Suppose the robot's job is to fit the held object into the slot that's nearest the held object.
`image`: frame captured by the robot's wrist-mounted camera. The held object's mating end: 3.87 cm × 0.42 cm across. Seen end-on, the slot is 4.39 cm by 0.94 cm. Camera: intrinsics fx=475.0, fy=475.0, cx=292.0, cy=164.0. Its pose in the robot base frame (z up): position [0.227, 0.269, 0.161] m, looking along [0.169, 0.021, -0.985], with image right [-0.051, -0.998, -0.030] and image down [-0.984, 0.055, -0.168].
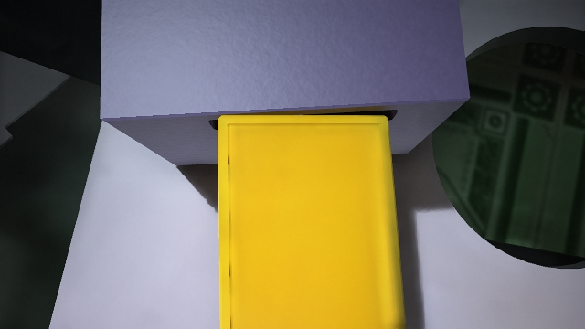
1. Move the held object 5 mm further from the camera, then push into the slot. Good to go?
No. Turn the held object 6° anticlockwise, as seen from its back end. Then make that move, and push it straight in.
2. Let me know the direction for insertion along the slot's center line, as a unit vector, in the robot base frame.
[1.00, 0.00, 0.00]
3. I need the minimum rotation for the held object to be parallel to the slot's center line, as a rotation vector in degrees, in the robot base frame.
[0, -1, 1]
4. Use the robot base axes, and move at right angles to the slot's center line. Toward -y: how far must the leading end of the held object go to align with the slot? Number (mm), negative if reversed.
0
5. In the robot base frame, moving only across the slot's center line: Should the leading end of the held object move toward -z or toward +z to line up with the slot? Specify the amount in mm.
-z, 5 mm
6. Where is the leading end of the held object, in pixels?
(303, 115)
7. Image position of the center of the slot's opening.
(302, 120)
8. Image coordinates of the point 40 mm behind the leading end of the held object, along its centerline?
(311, 297)
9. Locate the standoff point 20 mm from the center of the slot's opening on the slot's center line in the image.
(307, 204)
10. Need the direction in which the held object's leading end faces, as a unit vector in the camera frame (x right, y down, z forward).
[-0.04, -0.98, 0.18]
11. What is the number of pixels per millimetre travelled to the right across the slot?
4.2
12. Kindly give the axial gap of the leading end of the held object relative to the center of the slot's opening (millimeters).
0 mm
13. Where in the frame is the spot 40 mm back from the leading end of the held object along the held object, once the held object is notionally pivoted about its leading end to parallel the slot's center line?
(313, 297)
